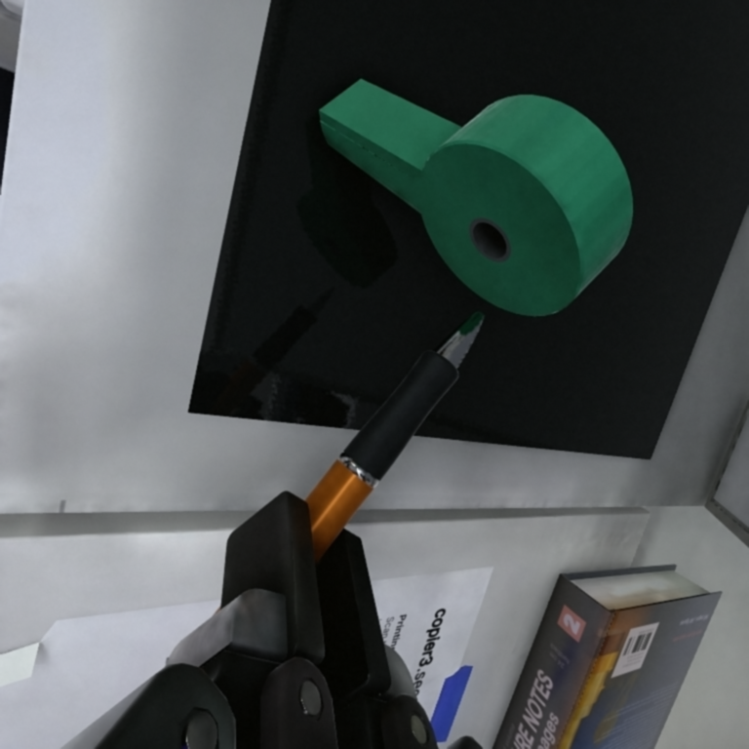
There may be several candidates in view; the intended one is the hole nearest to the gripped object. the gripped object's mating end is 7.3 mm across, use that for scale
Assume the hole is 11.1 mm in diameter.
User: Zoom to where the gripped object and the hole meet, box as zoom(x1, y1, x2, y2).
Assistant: zoom(370, 190, 600, 420)
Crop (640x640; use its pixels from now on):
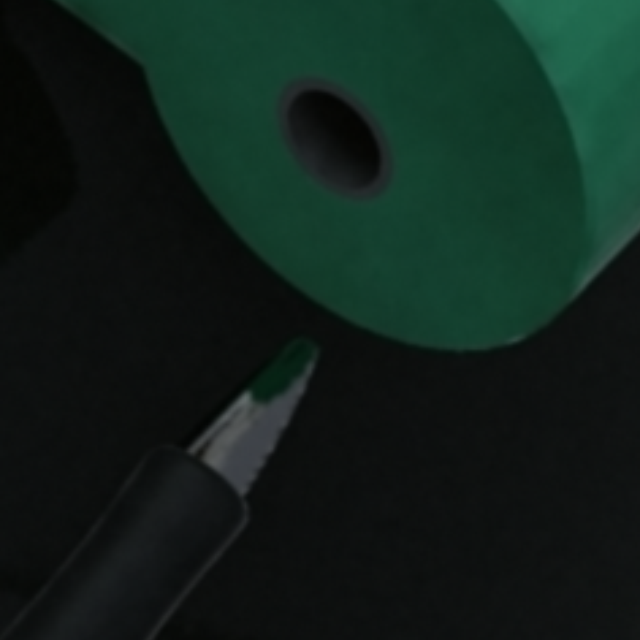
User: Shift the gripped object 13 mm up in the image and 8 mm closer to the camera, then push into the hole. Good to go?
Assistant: No. Swing the gripped object's back end 7° up in the image, pivoting on its leading end. Then make that move, and push it straight in.
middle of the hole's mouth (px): (333, 140)
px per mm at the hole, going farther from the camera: 6.4
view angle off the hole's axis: 56°
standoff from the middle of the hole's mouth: 12 mm
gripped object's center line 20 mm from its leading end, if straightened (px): (172, 478)
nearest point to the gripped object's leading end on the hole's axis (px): (246, 221)
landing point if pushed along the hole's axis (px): (387, 268)
